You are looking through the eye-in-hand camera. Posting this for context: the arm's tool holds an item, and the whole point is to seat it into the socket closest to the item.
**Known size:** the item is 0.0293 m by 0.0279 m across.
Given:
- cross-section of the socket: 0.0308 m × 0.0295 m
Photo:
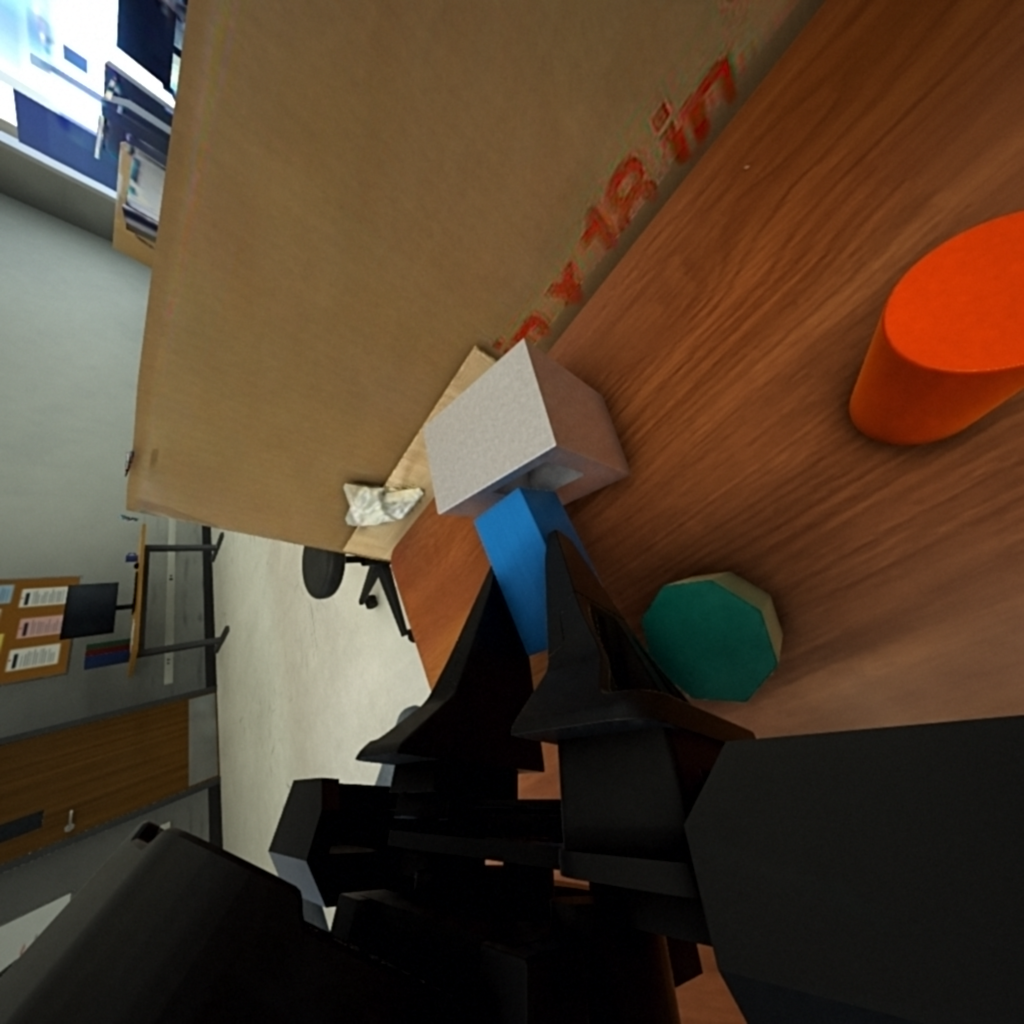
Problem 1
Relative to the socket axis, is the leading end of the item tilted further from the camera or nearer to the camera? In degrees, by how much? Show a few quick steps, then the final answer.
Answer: If it were straight, the item would be seen about 73° from end-on
It's seen about 72° from end-on
Its back end leans 73 - 72 = 1° nearer to the camera, so its leading end points further from the camera
=> 1 degree further

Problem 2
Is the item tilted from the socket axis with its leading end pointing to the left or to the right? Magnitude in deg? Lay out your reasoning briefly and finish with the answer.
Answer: Leading end at (515, 505)
20 mm back along its center line: (533, 545)
If it were straight, that would be at (526, 548)
The difference has a component of 7.8 px to the right
At about 2.33 px/mm, that's 7.8 / 2.33 = 3.3 mm
Its back end leans asin(3.3 / 20) = 9° that way, so its leading end points to the left
=> 9 degrees left

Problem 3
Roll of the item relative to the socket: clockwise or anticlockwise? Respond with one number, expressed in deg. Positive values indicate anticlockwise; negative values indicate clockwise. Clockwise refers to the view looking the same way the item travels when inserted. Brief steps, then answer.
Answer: Across its leading end, its midline runs from (494, 520) to (538, 488)
Matched to the socket, that would run from (495, 520) to (537, 488)
So it's rolled about 2° clockwise
=> -2

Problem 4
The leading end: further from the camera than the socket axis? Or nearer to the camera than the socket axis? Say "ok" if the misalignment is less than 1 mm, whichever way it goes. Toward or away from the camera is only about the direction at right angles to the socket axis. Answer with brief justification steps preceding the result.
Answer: Leading end at (515, 505), socket at (539, 483)
Gap along the axis ≈ 5.0 mm
Pushed straight in, it lands at (512, 494)
Its miss has a component of 4.4 px further from the camera
Scale that way ≈ 0.76 px/mm
Offset = 4.4 / 0.76 = 5.8 mm
=> Further

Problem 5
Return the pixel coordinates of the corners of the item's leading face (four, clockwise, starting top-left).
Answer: (472, 520), (518, 486), (555, 490), (513, 519)

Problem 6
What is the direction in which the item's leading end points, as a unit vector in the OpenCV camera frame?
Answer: [-0.39, -0.87, 0.30]

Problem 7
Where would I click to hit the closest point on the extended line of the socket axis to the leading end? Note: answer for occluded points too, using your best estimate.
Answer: (542, 493)

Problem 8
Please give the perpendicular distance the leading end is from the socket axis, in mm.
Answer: 14.1
